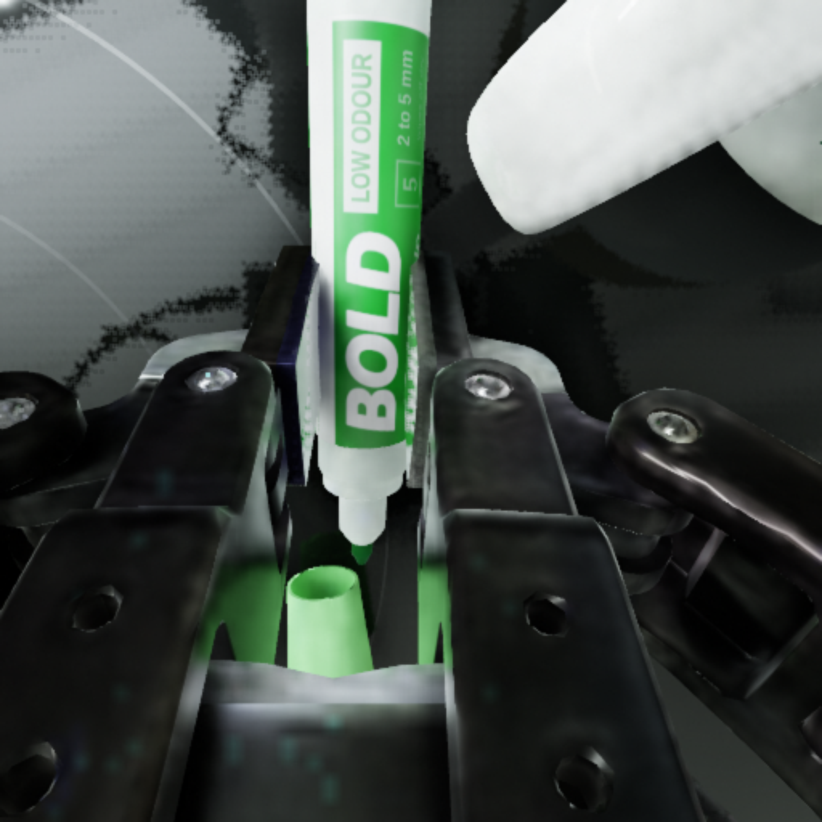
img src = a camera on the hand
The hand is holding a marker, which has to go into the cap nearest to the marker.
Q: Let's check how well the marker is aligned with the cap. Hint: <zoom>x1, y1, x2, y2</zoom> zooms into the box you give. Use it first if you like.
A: <zoom>230, 400, 500, 670</zoom>
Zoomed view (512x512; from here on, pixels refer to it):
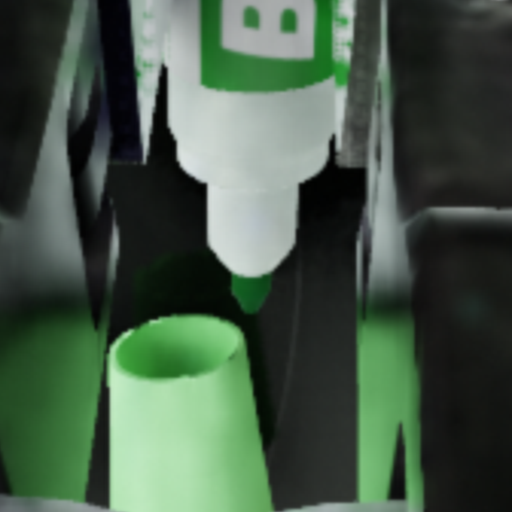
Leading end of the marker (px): [251, 309]
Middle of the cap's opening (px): [177, 346]
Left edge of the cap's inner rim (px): [114, 354]
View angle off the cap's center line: 62 degrees
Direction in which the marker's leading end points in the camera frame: [-0.04, 0.93, 0.35]
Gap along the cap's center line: 5 mm
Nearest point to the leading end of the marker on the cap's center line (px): [173, 302]
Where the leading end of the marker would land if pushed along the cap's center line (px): [254, 355]

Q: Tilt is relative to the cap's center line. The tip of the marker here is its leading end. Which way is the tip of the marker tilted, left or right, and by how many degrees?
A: Left, 4 degrees

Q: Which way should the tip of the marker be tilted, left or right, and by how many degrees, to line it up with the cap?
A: Right, 4 degrees

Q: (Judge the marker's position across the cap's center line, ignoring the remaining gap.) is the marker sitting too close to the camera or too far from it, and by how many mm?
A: too close to the camera, 4 mm

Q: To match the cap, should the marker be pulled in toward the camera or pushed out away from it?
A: Pushed out

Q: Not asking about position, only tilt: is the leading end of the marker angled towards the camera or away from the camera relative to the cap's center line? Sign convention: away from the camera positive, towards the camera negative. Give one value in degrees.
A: 10

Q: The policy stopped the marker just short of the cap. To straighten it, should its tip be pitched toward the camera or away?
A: Its tip should be pitched toward the camera.
